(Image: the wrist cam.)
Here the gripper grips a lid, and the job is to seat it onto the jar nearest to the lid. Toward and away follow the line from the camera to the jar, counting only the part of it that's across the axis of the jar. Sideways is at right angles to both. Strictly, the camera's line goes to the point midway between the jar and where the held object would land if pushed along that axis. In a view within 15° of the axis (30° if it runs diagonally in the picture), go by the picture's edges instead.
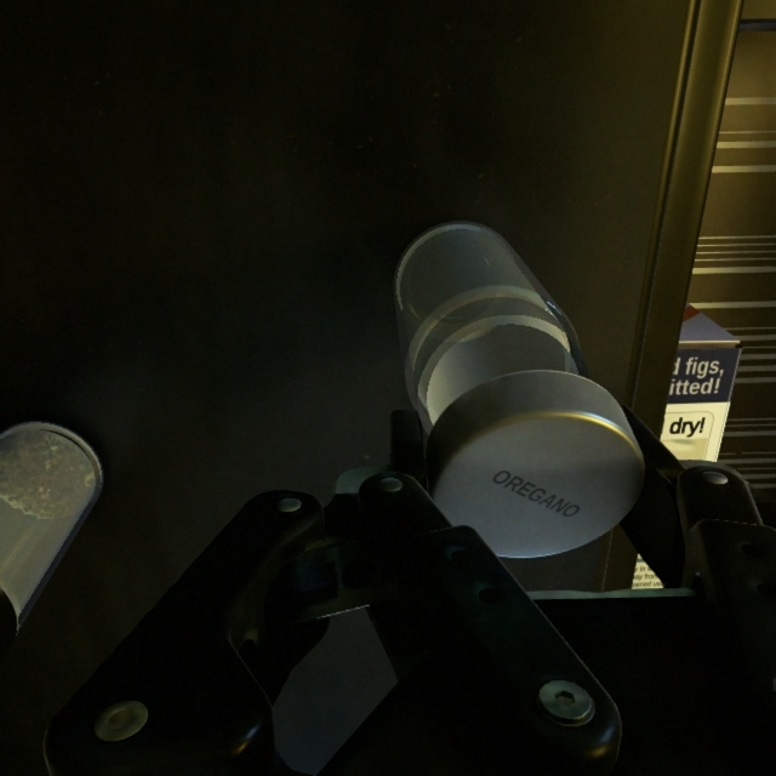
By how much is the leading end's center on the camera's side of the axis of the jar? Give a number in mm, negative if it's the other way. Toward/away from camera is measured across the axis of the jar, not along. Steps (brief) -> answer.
Leading end at (525, 447), jar at (494, 374)
Gap along the axis ≈ 20.4 mm
Pushed straight on, it lands at (507, 405)
Its miss has a component of 34.0 px away from the camera
Scale that way ≈ 3.53 px/mm
Offset = 34.0 / 3.53 = 9.6 mm
Final answer: -9.6

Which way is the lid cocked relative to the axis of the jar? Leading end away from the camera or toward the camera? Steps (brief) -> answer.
Leading end at (525, 447)
10 mm back along its center line: (533, 480)
If it were straight, that would be at (535, 472)
The difference has a component of 7.6 px away from the camera
At about 3.88 px/mm, that's 7.6 / 3.88 = 2.0 mm
Its back end leans asin(2.0 / 10) = 12° that way, so its leading end points toward the camera
Final answer: toward

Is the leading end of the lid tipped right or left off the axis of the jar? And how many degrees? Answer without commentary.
right, 6 deg
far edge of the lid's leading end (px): (552, 507)
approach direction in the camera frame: [-0.04, -0.44, 0.90]
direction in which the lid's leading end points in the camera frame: [-0.02, -0.63, 0.78]
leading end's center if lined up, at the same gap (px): (511, 413)
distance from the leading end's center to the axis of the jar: 9.6 mm
